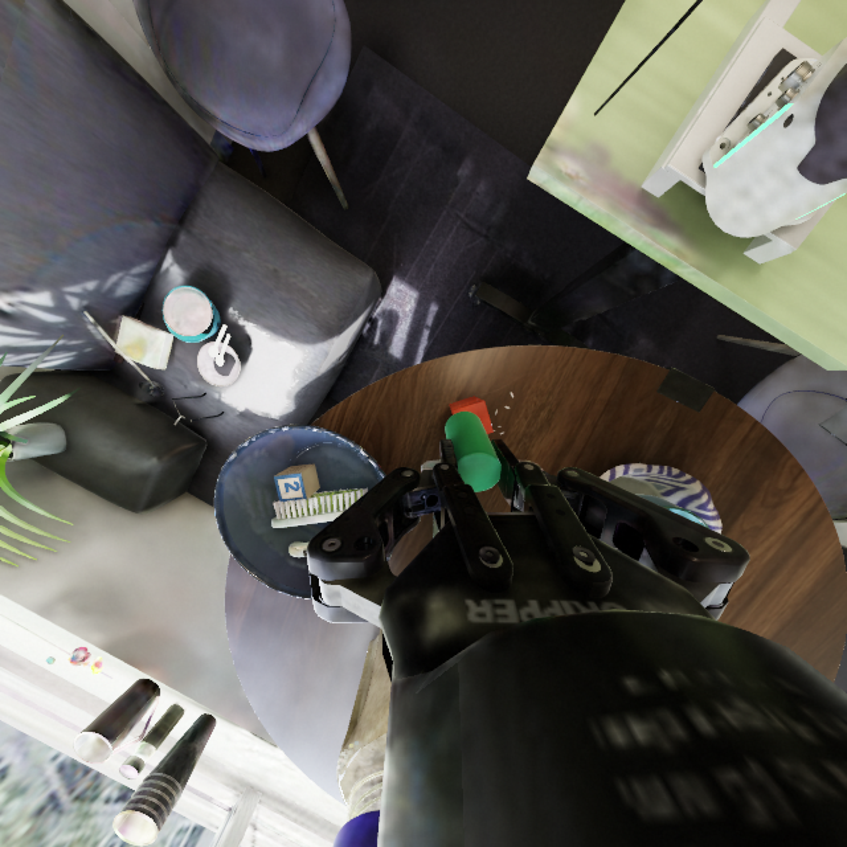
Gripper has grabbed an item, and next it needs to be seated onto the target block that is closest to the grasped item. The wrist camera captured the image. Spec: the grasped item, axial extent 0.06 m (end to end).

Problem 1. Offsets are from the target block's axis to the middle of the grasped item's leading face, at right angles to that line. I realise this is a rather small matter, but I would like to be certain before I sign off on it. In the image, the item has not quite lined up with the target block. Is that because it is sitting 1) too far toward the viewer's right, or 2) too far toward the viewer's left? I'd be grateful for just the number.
2
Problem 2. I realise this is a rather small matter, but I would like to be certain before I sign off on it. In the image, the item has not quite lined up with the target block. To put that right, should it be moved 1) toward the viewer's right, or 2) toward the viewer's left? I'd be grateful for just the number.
1
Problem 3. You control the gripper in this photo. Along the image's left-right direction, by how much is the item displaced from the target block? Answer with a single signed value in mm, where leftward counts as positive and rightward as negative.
+9.9 mm
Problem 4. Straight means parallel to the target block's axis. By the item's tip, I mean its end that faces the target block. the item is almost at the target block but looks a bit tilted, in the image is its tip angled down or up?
its tip is angled up.
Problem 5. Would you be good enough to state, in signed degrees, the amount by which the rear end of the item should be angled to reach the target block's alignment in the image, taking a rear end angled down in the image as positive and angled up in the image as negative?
-17°
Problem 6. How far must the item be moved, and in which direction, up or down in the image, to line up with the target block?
2.1 mm up
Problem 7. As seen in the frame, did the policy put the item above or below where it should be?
Below
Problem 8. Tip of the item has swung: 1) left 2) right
1
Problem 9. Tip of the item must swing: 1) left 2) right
2
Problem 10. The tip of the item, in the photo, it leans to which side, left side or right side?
left
